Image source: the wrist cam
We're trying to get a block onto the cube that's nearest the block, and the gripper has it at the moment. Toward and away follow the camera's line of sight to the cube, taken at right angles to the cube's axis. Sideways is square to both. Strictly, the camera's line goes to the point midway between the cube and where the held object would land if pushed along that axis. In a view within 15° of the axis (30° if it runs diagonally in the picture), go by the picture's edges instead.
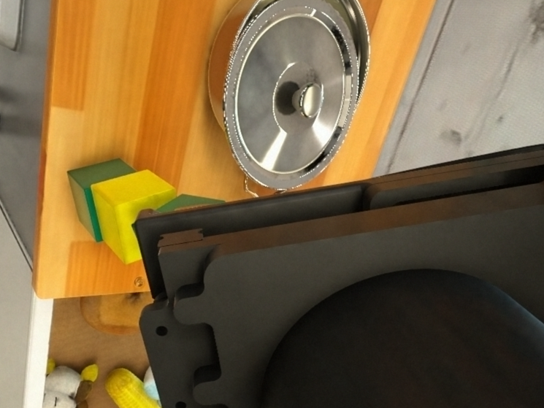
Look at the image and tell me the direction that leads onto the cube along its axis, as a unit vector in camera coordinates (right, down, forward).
[-0.53, -0.45, 0.72]

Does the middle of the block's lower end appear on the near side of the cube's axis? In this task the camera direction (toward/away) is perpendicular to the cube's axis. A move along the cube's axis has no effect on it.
no

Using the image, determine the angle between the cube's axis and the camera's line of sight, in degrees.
34

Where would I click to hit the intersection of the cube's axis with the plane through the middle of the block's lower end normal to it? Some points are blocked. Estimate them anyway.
(159, 235)

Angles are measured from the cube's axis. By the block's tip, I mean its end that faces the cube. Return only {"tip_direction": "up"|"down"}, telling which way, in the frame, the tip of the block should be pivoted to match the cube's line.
{"tip_direction": "up"}

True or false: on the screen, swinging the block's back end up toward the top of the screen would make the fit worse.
True

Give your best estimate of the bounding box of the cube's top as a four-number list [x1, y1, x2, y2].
[113, 187, 183, 265]

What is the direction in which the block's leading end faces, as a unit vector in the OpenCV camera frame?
[-0.65, -0.21, 0.73]

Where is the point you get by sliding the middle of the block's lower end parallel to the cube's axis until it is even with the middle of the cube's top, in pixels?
(159, 229)

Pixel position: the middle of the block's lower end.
(168, 237)

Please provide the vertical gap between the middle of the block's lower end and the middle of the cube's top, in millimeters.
8.8

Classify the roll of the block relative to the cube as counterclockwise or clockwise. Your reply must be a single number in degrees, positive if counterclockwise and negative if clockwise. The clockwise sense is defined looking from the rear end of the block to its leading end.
+9

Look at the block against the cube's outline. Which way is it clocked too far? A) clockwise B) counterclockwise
B

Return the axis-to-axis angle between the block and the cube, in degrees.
15
